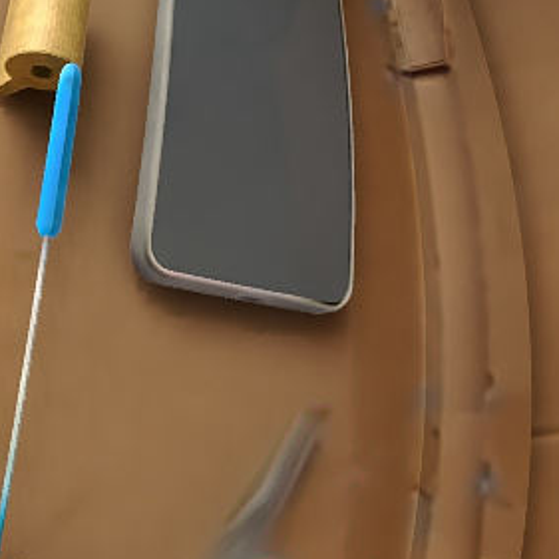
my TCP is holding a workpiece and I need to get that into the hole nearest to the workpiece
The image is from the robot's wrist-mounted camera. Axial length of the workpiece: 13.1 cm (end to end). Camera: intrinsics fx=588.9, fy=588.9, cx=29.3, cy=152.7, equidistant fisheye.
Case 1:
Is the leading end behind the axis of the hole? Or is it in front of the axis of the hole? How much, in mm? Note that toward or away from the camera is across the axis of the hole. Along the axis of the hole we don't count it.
in front, 8.4 mm
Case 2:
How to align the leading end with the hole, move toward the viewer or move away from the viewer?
away
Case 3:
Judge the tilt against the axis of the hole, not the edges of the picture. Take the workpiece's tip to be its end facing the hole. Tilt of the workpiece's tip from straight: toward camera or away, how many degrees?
Away, 2°
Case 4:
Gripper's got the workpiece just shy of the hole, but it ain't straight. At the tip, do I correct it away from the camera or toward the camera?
Toward
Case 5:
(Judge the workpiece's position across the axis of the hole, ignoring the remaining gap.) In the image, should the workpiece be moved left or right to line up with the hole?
Left
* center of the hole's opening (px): [42, 72]
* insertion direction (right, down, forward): [0.15, -0.92, 0.35]
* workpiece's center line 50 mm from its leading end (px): [43, 257]
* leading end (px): [72, 65]
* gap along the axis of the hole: 1.4 mm
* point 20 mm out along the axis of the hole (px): [31, 140]
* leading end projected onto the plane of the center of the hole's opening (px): [73, 61]
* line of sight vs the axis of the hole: 61°
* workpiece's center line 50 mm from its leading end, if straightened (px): [44, 258]
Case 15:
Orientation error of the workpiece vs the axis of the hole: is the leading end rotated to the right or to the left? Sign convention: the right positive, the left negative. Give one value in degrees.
0
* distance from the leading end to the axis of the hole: 11.3 mm
